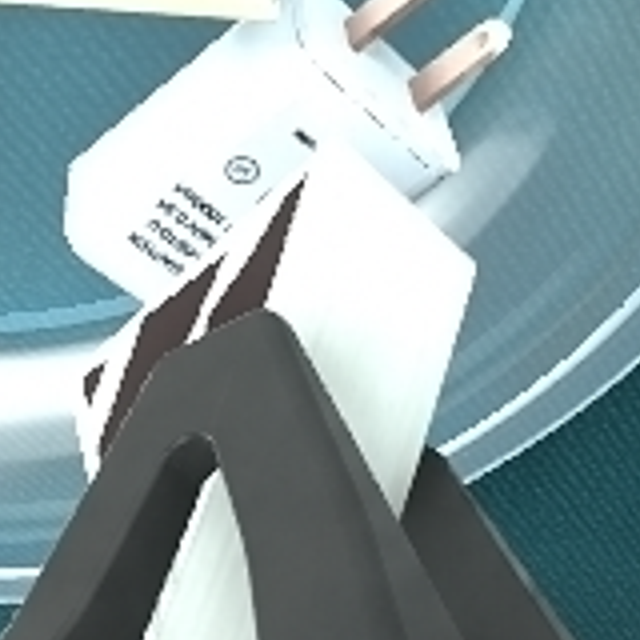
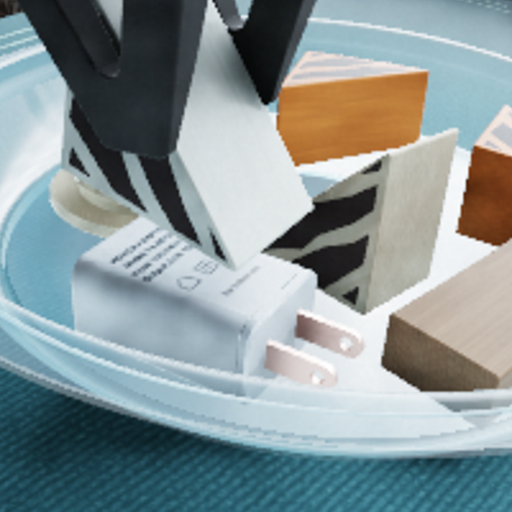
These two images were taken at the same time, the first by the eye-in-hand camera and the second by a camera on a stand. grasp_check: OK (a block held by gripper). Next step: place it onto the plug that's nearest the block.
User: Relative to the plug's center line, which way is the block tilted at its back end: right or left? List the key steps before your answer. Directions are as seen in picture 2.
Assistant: Leading end at (187,188)
30 mm back along its center line: (215,50)
If it were straight, that would be at (188,37)
The difference has a component of 26.3 px right
At about 5.82 px/mm, that's 26.3 / 5.82 = 4.5 mm
Its back end leans asin(4.5 / 30) = 9° that way, so its leading end points left
Final answer: Right
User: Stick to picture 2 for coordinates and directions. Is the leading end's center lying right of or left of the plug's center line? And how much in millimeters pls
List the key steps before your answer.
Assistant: Leading end at (187,188), plug at (194,262)
Gap along the axis ≈ 17.2 mm
Pushed straight on, it lands at (186,264)
Its miss has a component of 7.8 px left
Scale that way ≈ 4.93 px/mm
Offset = 7.8 / 4.93 = 1.6 mm
Final answer: Left, 1.6 mm
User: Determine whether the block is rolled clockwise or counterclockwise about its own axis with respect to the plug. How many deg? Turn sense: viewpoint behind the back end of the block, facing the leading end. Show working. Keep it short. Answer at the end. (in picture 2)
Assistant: Across its leading end, its midline runs from (105,142) to (276,240)
Matched to the plug, that would run from (102,144) to (279,238)
So it's rolled about 3° clockwise
Final answer: Clockwise, 3 deg
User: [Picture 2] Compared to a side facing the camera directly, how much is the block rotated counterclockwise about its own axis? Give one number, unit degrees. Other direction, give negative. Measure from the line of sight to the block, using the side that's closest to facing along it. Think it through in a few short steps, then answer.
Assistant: Across its leading end, its midline runs from (105,142) to (276,240)
Square to the camera, that would run from (80,168) to (292,209)
So it's rolled about 30° clockwise
Final answer: -30
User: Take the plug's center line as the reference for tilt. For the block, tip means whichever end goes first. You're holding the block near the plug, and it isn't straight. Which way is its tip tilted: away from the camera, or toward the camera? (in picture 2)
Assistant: away
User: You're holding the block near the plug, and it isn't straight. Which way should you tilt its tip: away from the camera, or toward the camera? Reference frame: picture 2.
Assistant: toward
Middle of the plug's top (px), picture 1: (262,215)
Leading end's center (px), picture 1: (274,321)
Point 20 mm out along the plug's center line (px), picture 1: (274,327)
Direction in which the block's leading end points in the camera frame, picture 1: [-0.29, -0.43, 0.86]
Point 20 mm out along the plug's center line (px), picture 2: (195,173)
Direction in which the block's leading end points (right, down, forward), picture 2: [-0.16, 0.63, 0.76]
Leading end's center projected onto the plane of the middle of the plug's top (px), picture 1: (264,225)
